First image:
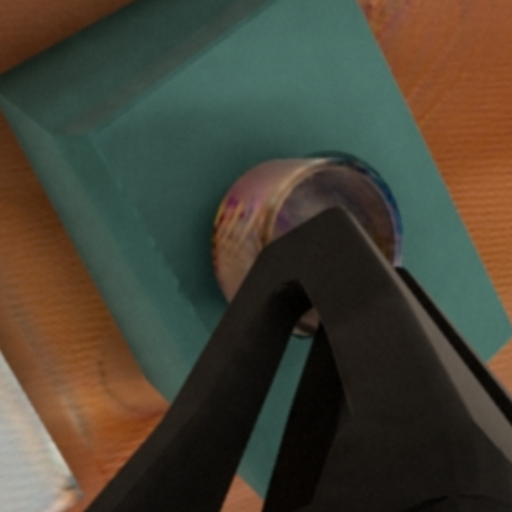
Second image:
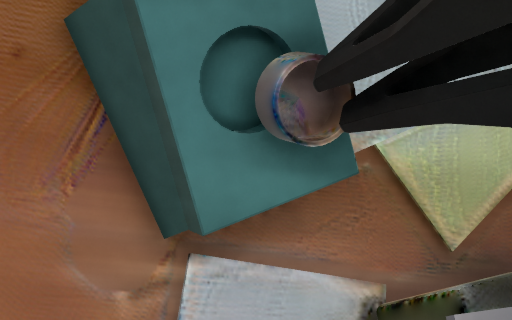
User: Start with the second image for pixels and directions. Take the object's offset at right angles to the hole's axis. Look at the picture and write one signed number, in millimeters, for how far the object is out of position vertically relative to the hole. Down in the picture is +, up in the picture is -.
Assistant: +2 mm
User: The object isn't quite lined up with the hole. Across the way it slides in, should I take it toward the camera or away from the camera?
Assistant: toward
